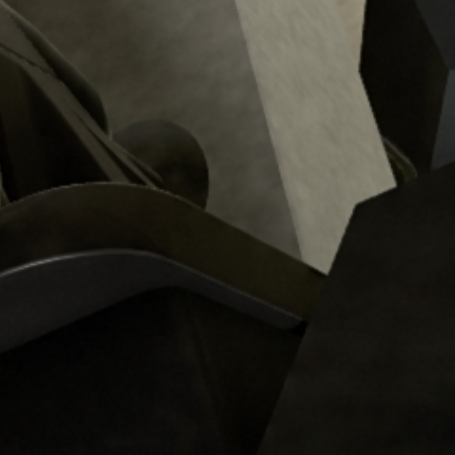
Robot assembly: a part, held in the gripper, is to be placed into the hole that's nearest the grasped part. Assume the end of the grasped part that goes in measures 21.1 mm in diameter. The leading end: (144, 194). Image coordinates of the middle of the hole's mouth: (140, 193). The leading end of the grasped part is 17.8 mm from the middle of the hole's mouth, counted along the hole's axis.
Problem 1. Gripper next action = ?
Tilt the part's tail end 3° to the far side, pivoting on its leading end. Shift the part 15.5 mm to the far side. Then slide it straight in.

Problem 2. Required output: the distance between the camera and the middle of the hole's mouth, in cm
21.9 cm

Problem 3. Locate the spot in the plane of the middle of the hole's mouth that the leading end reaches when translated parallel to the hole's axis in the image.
(207, 231)
